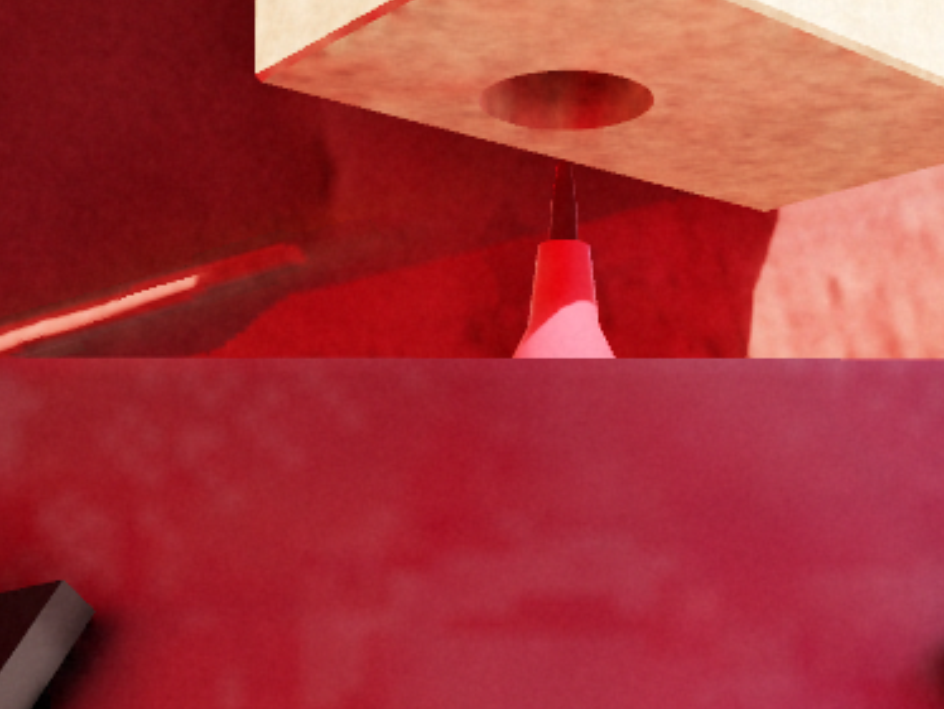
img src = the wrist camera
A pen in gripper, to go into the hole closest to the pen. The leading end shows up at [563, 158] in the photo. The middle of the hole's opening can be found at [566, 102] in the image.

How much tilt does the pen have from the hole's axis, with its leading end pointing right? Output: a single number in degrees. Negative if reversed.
1

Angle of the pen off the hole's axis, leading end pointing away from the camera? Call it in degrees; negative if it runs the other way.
3

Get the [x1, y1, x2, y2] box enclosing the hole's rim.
[478, 70, 654, 130]

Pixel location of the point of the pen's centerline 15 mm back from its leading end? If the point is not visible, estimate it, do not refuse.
[563, 326]

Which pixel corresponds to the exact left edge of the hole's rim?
[478, 102]

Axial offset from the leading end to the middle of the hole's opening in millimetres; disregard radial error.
5.1 mm

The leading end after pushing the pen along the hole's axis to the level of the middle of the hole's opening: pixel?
[563, 102]

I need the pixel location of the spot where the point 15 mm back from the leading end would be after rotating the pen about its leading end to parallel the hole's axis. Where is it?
[565, 329]
